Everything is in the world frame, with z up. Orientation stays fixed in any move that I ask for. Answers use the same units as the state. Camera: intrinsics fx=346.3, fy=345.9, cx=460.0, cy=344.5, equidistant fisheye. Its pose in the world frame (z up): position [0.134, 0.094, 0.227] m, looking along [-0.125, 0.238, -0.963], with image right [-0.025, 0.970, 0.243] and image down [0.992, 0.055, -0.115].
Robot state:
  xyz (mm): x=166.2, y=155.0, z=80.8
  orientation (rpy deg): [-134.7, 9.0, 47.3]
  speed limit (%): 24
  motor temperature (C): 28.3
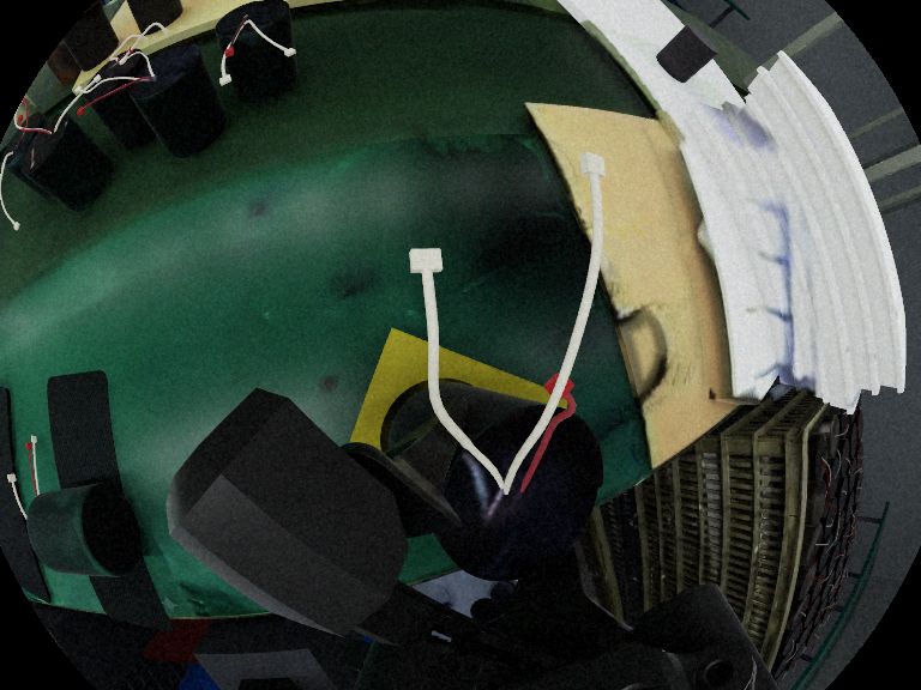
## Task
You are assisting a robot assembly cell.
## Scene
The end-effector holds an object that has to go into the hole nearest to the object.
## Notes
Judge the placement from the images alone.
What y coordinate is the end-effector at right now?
155.0 mm
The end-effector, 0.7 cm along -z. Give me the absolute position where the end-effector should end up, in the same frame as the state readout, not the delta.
x=166.2, y=155.0, z=73.8
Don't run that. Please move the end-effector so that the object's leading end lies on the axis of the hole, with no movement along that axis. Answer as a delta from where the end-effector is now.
x=0.4, y=-0.4, z=0.0
